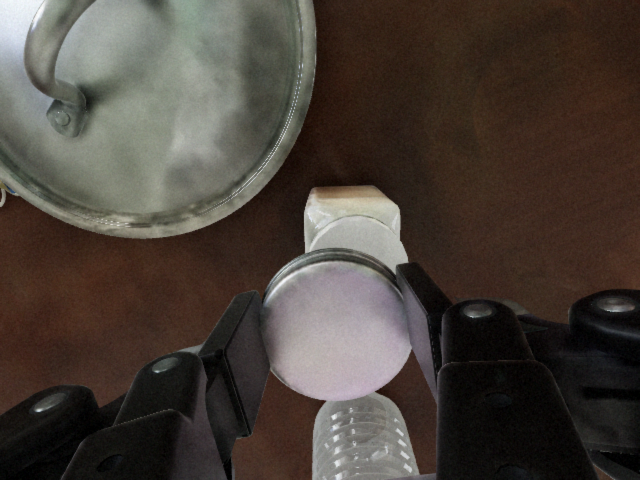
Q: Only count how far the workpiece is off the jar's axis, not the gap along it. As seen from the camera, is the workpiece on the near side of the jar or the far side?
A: far
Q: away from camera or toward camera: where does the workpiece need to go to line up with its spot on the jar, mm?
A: toward camera, 2.1 mm
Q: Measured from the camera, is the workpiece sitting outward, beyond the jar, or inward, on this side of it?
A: Outward
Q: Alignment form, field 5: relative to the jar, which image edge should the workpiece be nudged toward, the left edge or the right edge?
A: Right edge
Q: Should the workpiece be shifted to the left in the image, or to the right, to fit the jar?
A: It should be shifted to the right.
